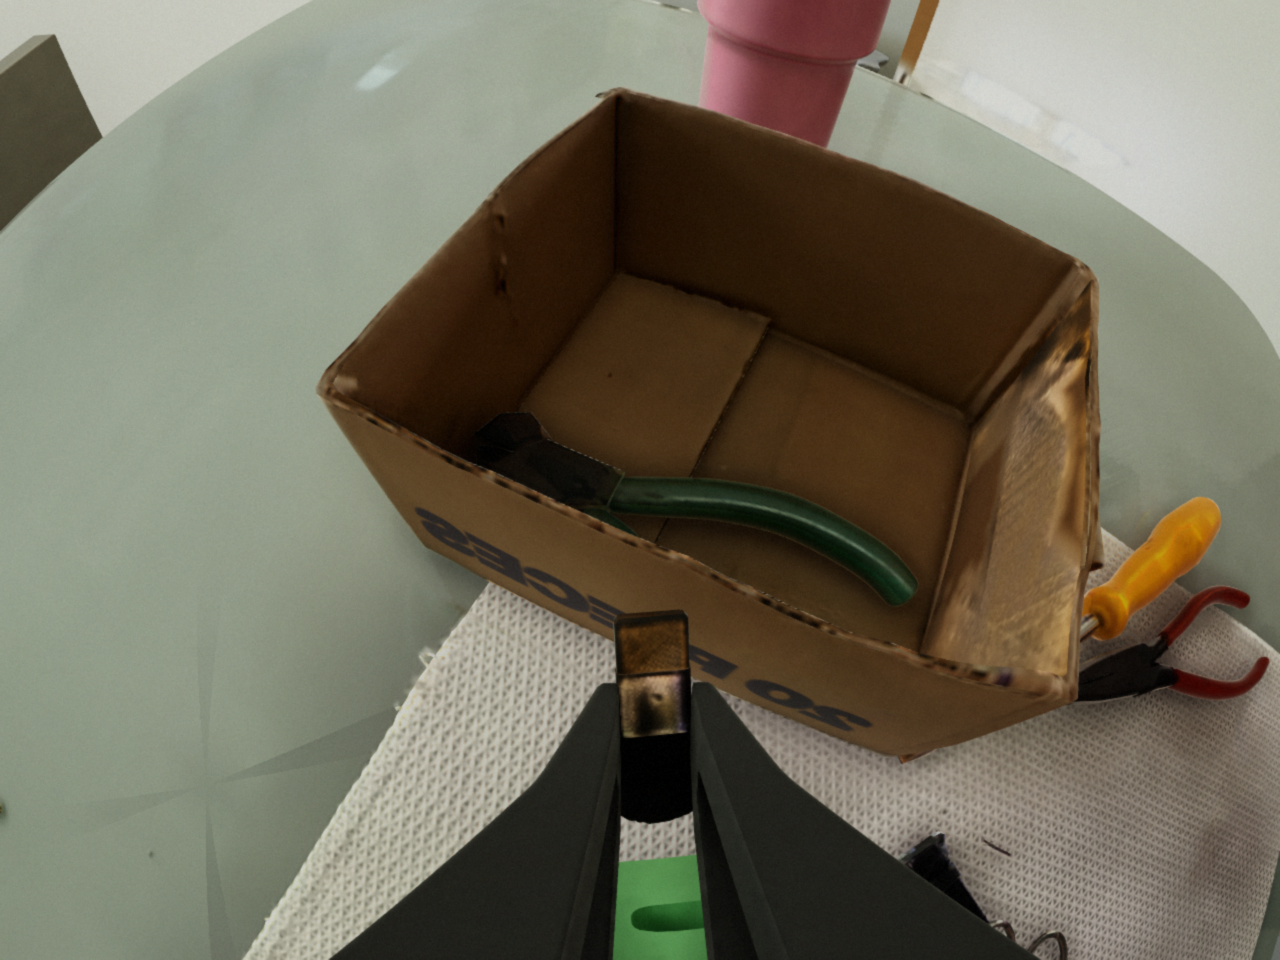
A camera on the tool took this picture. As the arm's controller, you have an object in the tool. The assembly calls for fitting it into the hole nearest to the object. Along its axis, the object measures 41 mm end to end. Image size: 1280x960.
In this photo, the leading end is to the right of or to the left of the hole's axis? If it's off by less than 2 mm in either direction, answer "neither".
Left
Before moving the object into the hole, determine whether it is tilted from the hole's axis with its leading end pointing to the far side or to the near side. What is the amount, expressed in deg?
Far side, 0.4°
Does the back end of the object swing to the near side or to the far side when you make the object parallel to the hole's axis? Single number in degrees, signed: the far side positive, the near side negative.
+0.4
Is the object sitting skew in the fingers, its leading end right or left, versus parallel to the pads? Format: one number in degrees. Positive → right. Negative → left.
+1.7
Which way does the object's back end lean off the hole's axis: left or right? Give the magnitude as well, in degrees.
Left, 1.4°
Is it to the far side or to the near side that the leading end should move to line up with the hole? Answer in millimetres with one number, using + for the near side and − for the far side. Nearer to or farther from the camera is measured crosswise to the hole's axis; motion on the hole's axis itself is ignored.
+1
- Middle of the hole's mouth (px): [687, 915]
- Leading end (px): [659, 817]
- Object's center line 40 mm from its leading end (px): [651, 619]
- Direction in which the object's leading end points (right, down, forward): [0.04, 0.99, 0.14]
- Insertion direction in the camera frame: [0.02, 0.99, 0.13]
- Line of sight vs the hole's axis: 43.5°
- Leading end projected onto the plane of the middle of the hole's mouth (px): [659, 911]
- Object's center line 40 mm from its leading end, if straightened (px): [657, 618]
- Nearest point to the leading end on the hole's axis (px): [690, 821]
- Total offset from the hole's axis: 6 mm
